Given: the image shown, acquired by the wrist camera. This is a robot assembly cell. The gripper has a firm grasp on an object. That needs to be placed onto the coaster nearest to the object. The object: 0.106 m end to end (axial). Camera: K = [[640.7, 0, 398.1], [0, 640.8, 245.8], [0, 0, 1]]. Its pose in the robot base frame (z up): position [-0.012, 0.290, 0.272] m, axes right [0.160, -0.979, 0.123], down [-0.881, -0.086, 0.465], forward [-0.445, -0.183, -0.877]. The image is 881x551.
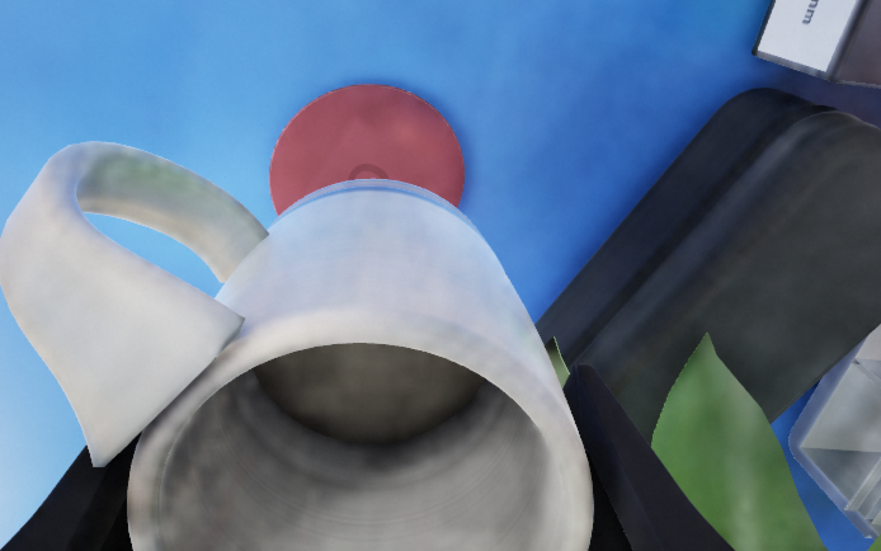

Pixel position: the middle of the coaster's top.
(368,182)
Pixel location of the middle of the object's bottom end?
(373,307)
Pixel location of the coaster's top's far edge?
(384,267)
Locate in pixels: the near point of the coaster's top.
(351,85)
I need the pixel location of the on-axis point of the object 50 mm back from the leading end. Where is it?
(372,381)
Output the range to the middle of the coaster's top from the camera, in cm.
28.9 cm
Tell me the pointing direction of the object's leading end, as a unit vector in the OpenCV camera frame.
[-0.04, -0.26, 0.97]
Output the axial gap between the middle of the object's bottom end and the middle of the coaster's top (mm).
101 mm
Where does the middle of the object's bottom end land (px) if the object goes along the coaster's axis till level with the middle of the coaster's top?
(353,183)
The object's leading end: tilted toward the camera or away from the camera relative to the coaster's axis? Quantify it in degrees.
Away, 14°
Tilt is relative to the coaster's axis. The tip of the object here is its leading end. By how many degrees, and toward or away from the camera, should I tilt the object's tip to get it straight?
14 degrees, toward the camera.
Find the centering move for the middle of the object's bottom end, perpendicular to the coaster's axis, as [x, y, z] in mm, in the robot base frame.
[1.1, -6.9, 0.0]
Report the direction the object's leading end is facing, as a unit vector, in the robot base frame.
[-0.21, -0.12, -0.97]
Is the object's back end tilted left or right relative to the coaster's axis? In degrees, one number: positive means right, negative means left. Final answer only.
-3
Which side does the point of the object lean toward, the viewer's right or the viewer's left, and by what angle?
The viewer's right, 3°
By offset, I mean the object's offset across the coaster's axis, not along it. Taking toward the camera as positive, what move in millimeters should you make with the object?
-1 mm
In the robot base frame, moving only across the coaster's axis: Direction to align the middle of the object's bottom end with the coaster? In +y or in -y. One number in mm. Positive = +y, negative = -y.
-7
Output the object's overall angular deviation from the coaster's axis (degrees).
14°
